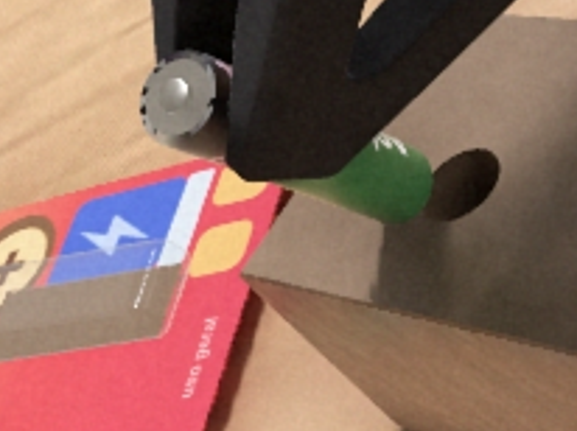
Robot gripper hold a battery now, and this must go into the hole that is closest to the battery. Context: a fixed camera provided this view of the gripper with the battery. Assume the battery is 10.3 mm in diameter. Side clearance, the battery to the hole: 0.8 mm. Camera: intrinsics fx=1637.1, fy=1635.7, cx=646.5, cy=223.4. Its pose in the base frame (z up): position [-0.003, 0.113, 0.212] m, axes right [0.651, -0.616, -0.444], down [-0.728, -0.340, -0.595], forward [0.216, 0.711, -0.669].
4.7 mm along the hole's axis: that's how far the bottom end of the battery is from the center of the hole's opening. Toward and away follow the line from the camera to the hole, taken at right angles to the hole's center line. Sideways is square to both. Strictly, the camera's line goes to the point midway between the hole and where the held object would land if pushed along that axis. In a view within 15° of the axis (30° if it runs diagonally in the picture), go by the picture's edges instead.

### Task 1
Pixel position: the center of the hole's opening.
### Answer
(459, 184)
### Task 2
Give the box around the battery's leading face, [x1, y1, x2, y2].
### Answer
[364, 145, 435, 225]
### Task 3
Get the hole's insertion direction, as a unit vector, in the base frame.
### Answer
[0.00, 0.00, -1.00]
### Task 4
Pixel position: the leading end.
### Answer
(399, 185)
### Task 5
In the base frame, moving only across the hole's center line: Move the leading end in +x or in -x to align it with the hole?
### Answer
+x
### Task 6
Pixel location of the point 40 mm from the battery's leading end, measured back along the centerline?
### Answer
(198, 105)
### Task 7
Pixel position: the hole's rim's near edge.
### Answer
(479, 206)
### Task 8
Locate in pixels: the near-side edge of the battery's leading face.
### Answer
(425, 209)
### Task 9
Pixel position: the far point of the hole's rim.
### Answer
(441, 164)
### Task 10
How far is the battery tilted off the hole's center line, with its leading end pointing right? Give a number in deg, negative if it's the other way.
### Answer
14
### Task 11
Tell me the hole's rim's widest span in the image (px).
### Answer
93 px
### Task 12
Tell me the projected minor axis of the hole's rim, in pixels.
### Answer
56 px
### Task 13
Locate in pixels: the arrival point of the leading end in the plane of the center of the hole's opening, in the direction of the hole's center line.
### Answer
(419, 207)
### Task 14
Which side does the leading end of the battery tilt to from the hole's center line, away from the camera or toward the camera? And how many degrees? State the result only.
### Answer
away, 24 deg
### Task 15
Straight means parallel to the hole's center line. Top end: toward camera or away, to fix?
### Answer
away
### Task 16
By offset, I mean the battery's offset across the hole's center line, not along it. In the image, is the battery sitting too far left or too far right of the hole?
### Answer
Left
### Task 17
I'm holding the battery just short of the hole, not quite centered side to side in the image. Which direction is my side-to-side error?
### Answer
Leftward.
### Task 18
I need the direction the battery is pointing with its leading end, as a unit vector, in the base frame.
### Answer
[0.31, 0.34, -0.89]
